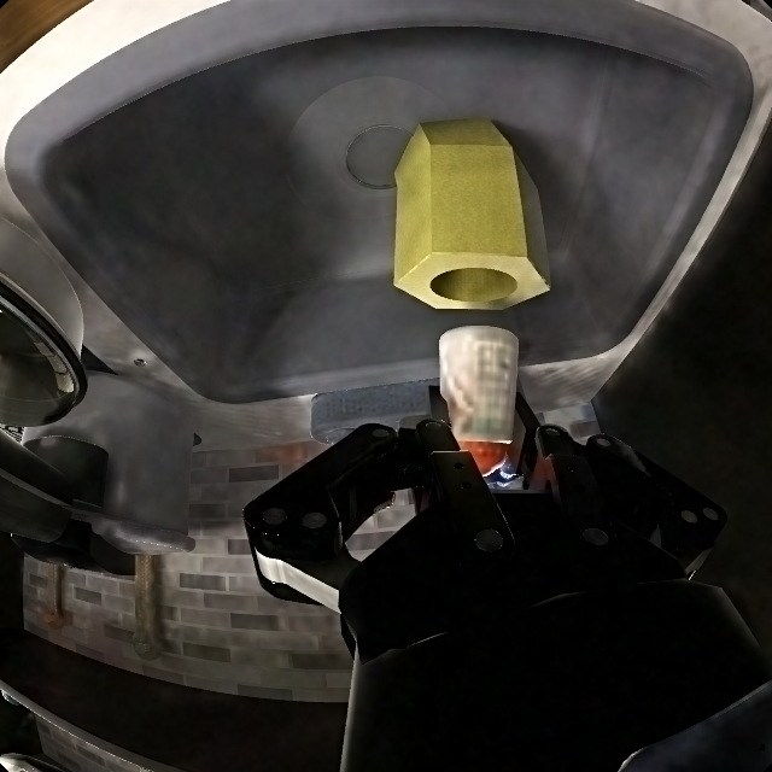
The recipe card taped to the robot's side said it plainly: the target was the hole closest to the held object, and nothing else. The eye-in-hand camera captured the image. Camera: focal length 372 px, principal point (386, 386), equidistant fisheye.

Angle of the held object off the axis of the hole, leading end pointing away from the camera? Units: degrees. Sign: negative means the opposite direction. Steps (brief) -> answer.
If it were straight, the held object would be seen about 75° from end-on
It's seen about 72° from end-on
Its back end leans 75 - 72 = 3° closer to the camera, so its leading end points farther from the camera
Answer: 3
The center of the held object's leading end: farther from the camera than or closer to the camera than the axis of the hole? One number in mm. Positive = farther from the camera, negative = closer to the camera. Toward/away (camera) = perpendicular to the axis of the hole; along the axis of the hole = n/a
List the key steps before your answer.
Leading end at (479, 337), hole at (473, 286)
Gap along the axis ≈ 17.9 mm
Pushed straight in, it lands at (478, 299)
Its miss has a component of 12.7 px farther from the camera
Scale that way ≈ 0.84 px/mm
Offset = 12.7 / 0.84 = 15.1 mm
Answer: 15.1
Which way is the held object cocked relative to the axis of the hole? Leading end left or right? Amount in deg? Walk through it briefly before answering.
Leading end at (479, 337)
50 mm back along its center line: (475, 451)
If it were straight, that would be at (477, 451)
The difference has a component of 2.0 px left
At about 2.34 px/mm, that's 2.0 / 2.34 = 0.9 mm
Its back end leans asin(0.9 / 50) = 1° that way, so its leading end points right
Answer: right, 1°
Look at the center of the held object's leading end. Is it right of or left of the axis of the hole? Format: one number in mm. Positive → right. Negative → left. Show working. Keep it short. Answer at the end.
Leading end at (479, 337), hole at (473, 286)
Gap along the axis ≈ 17.9 mm
Pushed straight in, it lands at (478, 299)
Its miss has a component of 4.1 px right
Scale that way ≈ 2.28 px/mm
Offset = 4.1 / 2.28 = 1.8 mm
Answer: 1.8
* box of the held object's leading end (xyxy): [440, 323, 517, 348]
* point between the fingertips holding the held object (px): (471, 409)
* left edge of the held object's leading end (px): (440, 336)
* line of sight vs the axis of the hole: 67°
